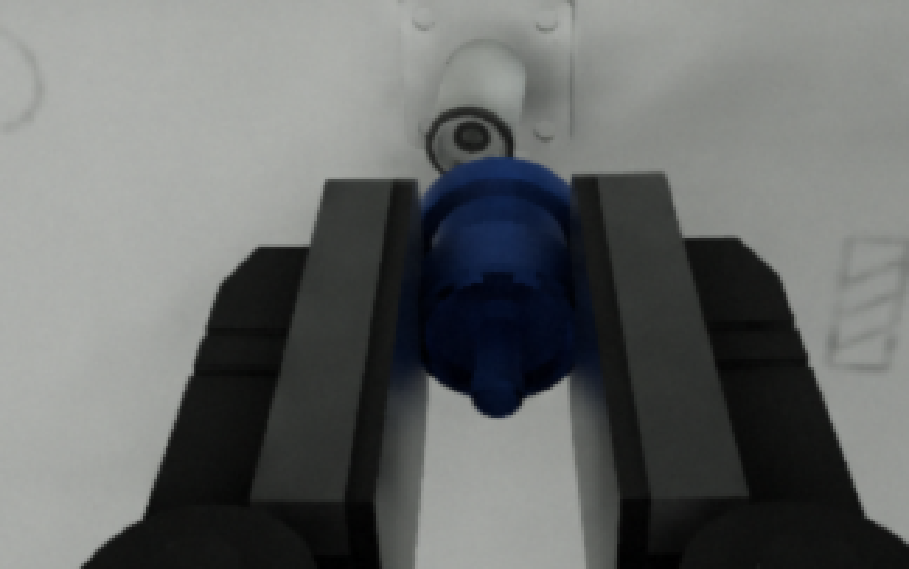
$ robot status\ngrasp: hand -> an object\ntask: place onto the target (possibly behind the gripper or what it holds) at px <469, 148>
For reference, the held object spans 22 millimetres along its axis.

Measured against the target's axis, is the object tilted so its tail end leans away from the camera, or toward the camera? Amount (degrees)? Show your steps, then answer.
If it were straight, the object would be seen about 33° from end-on
It's seen about 34° from end-on
Its tail end leans 34 - 33 = 1° away from the camera, so its leading end points toward the camera
Answer: away, 1°
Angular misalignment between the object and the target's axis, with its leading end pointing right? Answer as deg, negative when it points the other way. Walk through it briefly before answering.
Leading end at (499, 226)
20 mm back along its center line: (501, 380)
If it were straight, that would be at (474, 373)
The difference has a component of 28.0 px right
At about 13.79 px/mm, that's 28.0 / 13.79 = 2.0 mm
Its tail end leans asin(2.0 / 20) = 6° that way, so its leading end points left
Answer: -6
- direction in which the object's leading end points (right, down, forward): [0.05, -0.59, 0.81]
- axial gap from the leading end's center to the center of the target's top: 12.9 mm
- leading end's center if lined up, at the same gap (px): (452, 222)
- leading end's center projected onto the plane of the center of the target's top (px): (511, 152)
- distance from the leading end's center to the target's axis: 4.0 mm
